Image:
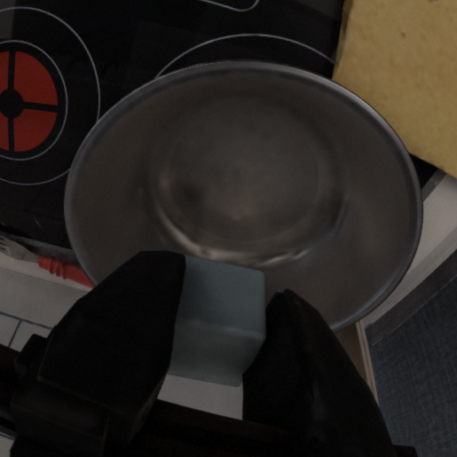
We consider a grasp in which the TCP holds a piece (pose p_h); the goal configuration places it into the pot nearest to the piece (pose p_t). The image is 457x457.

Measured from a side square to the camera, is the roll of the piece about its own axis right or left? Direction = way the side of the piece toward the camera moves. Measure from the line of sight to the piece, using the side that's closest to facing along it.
Right
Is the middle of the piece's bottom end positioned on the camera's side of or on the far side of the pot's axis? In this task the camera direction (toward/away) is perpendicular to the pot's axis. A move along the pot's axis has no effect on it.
Far side
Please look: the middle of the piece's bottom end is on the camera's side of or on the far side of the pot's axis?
Far side
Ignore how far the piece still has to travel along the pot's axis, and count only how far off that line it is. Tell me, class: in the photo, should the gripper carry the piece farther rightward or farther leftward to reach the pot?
It should carry it farther rightward.
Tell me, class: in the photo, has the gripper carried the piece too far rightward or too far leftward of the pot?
It has carried it too far leftward.
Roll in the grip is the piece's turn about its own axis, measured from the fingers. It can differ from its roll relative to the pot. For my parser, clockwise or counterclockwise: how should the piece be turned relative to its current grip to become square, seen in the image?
clockwise
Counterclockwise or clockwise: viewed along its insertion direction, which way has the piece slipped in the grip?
It has slipped counterclockwise in the grip.
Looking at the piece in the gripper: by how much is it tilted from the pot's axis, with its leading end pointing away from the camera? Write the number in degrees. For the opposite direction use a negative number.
6
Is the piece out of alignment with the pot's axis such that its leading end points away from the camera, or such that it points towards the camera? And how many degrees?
6 degrees away
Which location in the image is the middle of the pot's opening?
(243,257)
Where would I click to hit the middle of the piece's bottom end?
(214,291)
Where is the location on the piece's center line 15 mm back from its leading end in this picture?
(209,330)
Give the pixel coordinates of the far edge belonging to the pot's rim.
(233,347)
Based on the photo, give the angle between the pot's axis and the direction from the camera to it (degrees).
43
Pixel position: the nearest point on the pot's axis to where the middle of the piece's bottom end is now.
(242,287)
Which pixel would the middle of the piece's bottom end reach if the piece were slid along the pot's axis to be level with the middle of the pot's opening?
(217,262)
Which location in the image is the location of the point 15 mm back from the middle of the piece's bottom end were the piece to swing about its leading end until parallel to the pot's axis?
(210,333)
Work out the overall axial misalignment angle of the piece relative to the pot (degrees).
6
